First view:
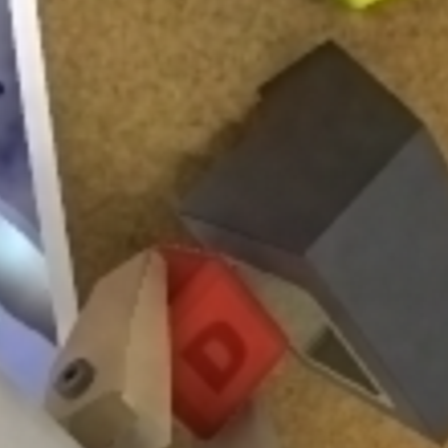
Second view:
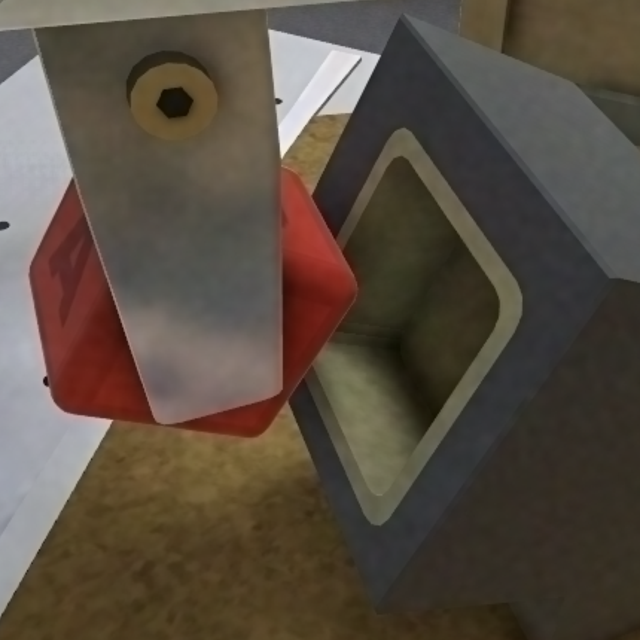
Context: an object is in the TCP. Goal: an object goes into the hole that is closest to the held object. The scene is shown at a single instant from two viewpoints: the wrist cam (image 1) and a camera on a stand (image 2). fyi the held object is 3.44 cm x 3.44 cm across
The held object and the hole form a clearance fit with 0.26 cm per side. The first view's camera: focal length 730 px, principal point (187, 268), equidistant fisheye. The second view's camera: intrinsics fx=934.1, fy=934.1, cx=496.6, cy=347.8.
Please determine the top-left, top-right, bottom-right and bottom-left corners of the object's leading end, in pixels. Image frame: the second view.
(303, 172), (369, 291), (265, 443), (217, 315)
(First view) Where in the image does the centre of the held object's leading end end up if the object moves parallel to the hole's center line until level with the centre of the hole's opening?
(243, 272)
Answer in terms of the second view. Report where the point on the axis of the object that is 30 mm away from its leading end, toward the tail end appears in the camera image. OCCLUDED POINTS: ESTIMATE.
(106, 259)
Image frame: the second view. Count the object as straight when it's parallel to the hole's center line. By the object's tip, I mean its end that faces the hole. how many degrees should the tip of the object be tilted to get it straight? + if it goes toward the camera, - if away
+3°
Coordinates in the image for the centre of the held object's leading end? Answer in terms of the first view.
(226, 289)
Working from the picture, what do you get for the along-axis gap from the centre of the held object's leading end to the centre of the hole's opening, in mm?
6 mm
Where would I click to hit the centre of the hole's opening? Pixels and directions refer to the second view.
(387, 322)
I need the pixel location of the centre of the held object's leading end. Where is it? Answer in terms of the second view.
(285, 304)
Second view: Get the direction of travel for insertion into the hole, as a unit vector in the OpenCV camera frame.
[0.76, 0.10, 0.65]
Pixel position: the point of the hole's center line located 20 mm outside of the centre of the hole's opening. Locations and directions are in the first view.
(251, 385)
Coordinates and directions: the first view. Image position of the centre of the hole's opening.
(304, 329)
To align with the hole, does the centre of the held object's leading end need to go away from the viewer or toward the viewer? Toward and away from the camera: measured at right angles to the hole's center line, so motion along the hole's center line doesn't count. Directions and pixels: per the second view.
toward
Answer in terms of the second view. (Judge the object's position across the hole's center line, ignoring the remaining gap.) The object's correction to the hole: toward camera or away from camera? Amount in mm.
Toward camera, 22 mm.
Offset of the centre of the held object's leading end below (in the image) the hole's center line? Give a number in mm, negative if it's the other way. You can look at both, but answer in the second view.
0
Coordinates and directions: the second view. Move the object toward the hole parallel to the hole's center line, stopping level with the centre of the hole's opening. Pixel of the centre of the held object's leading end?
(318, 309)
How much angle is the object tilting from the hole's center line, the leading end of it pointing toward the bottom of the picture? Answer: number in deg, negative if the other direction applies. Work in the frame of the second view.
5
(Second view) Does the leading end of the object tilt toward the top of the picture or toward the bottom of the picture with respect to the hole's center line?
down
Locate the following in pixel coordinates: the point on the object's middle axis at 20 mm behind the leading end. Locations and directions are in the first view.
(175, 346)
